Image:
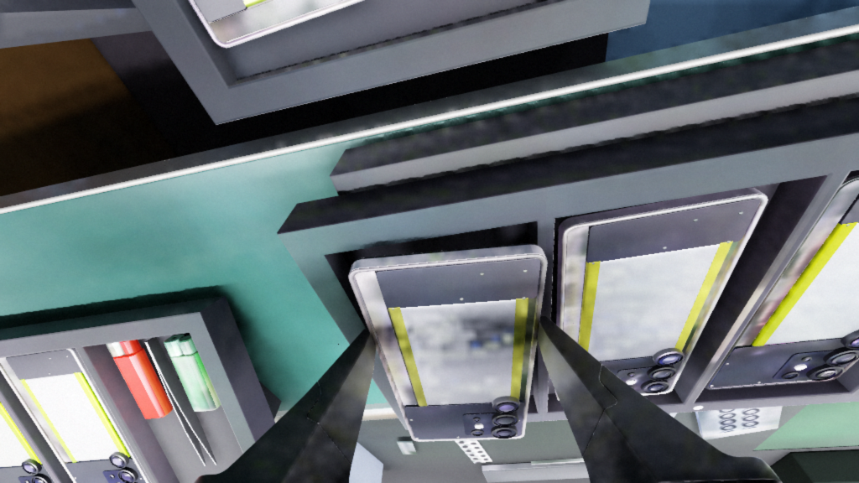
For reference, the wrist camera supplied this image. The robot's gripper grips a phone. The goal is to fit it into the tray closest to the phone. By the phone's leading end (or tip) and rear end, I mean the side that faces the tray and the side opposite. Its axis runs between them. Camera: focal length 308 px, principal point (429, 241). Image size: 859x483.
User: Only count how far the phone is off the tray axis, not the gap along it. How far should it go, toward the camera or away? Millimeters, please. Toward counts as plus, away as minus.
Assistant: -3.8 mm

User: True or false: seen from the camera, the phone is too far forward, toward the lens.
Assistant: True

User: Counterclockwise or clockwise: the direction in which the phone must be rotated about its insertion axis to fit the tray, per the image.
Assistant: counterclockwise
